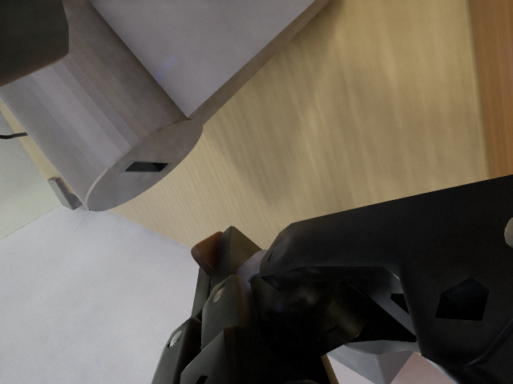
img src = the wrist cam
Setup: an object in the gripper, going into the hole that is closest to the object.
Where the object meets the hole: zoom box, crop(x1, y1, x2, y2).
crop(80, 120, 260, 300)
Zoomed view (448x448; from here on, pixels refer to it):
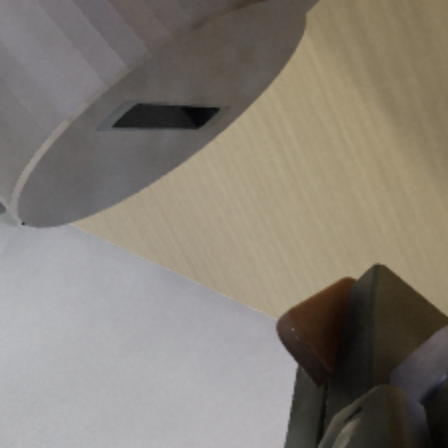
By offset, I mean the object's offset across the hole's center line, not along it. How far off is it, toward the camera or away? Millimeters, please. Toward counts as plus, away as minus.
+5.1 mm
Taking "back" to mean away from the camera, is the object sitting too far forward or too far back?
too far forward
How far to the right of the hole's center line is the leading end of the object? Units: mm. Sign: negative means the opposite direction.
-0.5
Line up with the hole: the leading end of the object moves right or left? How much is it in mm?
0.5 mm right
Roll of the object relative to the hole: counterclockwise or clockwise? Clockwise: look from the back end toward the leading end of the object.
counterclockwise
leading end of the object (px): [312, 296]
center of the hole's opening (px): [170, 117]
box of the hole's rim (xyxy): [109, 103, 222, 128]
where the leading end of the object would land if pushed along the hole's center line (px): [159, 110]
